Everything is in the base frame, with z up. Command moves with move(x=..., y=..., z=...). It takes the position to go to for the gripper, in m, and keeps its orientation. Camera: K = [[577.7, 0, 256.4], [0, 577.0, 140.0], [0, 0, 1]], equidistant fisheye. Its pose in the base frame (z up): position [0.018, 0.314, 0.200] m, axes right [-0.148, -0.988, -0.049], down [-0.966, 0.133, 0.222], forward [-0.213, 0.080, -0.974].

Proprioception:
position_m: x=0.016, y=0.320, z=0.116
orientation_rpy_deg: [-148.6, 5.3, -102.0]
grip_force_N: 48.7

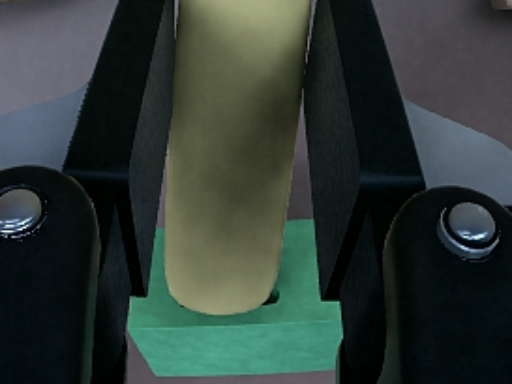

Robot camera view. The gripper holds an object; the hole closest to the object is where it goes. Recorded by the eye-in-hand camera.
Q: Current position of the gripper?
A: x=0.016, y=0.320, z=0.116
